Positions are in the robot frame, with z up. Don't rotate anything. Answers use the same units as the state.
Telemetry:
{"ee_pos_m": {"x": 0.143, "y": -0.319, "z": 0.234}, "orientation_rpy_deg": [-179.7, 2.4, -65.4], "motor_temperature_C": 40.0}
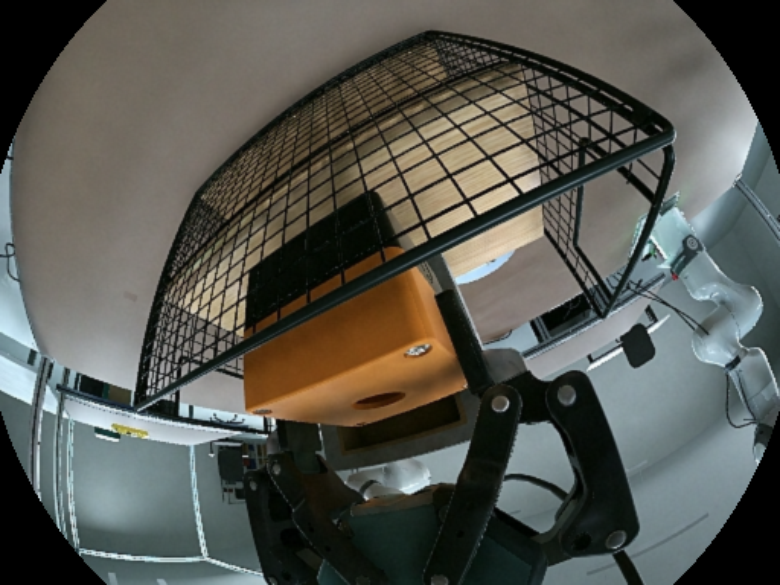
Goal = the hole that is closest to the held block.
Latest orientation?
[-179.7, 2.4, -65.4]
